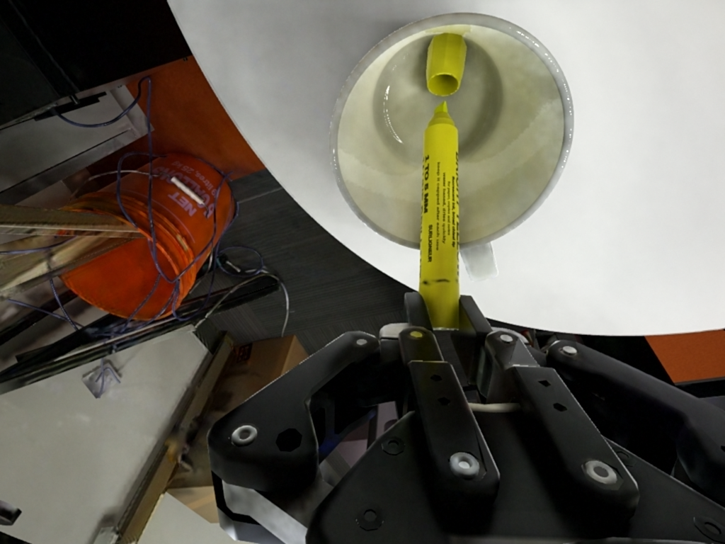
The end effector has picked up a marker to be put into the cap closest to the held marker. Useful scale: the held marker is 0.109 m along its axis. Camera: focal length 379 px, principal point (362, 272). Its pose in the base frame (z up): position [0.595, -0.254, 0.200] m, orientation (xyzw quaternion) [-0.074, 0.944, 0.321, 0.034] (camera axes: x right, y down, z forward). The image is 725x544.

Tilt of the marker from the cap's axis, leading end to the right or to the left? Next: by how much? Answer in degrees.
5 degrees left
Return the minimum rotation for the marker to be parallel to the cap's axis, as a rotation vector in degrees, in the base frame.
[3, 4, -3]
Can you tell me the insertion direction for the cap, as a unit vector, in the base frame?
[0.02, -0.63, -0.78]
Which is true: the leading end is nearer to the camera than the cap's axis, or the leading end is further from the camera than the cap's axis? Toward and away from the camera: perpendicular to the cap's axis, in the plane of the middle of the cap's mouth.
nearer
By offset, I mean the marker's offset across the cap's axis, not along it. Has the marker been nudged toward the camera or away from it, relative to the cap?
Toward it
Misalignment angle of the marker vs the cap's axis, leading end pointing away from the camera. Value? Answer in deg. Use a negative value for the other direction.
-4
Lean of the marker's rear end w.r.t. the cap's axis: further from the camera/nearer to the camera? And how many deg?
4 degrees further
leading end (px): (441, 102)
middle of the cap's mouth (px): (443, 85)
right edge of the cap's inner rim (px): (458, 85)
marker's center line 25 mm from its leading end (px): (441, 150)
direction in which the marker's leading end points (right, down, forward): [0.05, -0.98, 0.18]
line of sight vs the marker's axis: 55 degrees
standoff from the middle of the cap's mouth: 11.8 mm
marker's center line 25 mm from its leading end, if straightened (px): (436, 148)
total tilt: 6 degrees
